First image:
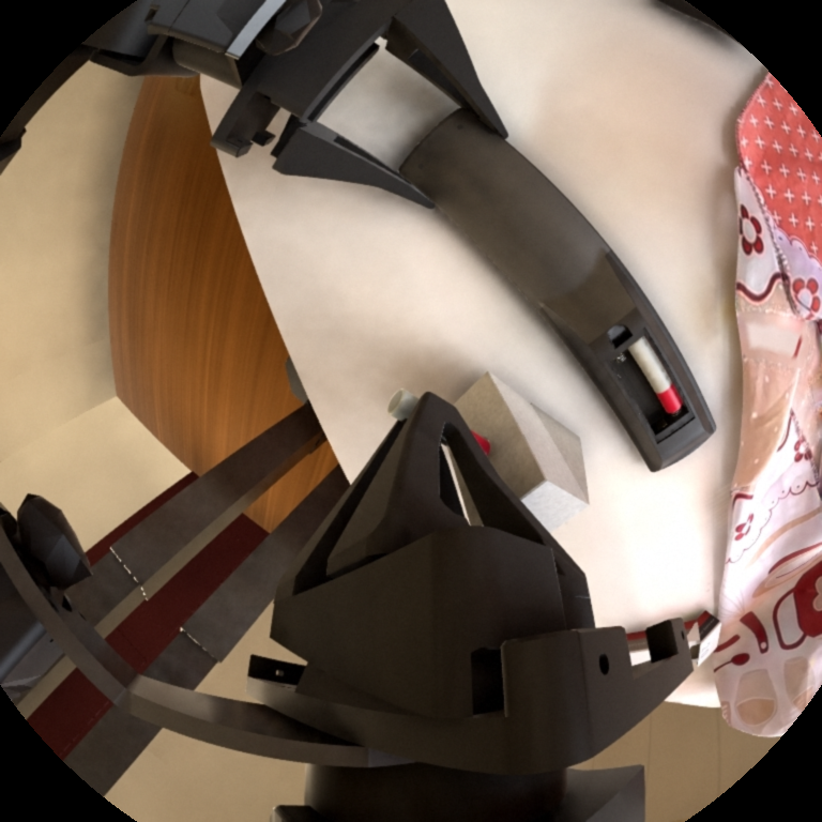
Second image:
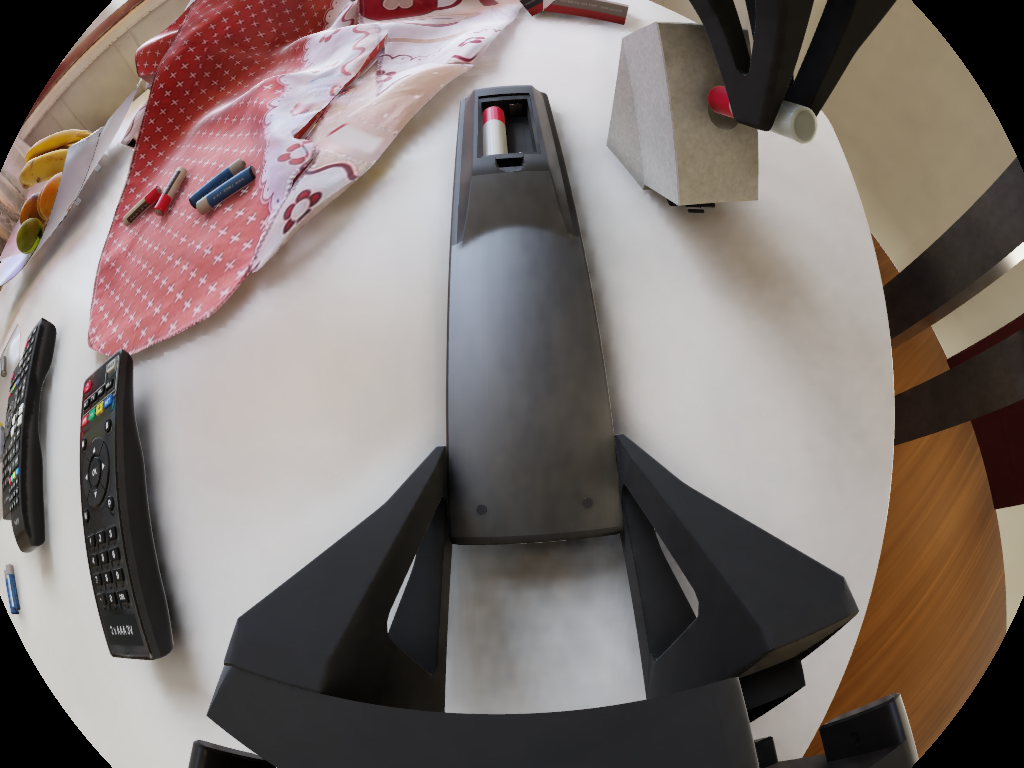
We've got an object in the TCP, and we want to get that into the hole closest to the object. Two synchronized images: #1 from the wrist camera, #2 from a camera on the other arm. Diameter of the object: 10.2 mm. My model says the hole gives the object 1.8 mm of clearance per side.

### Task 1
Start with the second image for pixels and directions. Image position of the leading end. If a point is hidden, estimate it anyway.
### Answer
(718, 99)
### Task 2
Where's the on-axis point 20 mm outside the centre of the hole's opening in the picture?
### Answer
(756, 116)
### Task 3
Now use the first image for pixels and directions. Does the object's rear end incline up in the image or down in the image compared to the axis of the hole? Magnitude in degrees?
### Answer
1.2° up
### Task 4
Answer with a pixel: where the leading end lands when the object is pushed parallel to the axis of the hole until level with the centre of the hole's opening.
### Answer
(484, 453)
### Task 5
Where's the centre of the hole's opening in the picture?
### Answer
(476, 450)
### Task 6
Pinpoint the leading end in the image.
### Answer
(483, 452)
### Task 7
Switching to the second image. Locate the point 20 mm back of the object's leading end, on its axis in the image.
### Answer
(752, 108)
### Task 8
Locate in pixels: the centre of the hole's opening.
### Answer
(724, 111)
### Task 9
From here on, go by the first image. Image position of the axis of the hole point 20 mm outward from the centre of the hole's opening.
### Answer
(443, 431)
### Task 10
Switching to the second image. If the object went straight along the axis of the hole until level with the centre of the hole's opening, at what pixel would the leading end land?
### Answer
(716, 99)
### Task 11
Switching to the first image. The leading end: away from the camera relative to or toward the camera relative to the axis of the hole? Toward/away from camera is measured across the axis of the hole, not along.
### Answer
toward
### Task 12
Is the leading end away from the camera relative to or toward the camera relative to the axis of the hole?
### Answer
toward
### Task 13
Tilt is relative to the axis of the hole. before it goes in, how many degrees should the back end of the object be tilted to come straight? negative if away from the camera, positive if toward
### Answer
+5.8°
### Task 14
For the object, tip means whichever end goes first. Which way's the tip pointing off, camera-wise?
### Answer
Toward the camera.
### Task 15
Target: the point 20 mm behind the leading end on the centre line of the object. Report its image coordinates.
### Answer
(447, 431)
